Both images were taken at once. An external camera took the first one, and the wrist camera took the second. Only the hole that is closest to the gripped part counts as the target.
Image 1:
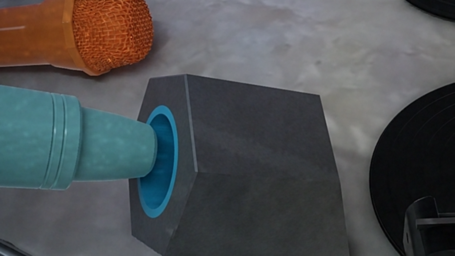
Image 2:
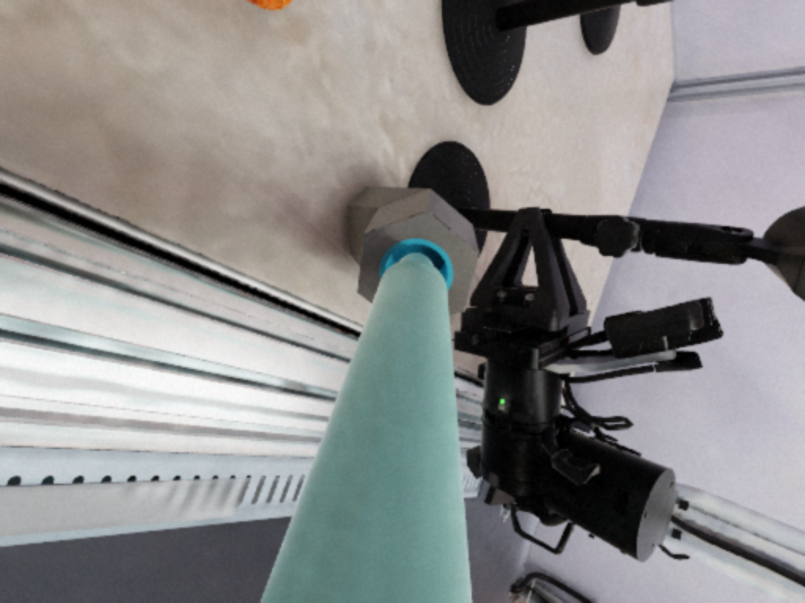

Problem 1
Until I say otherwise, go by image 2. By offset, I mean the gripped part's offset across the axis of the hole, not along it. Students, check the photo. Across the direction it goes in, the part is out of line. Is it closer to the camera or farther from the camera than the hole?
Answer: Closer
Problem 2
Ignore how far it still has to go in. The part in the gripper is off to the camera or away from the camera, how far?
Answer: To the camera, 3.8 mm.
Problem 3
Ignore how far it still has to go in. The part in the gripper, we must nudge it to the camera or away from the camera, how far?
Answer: Away from the camera, 3.8 mm.
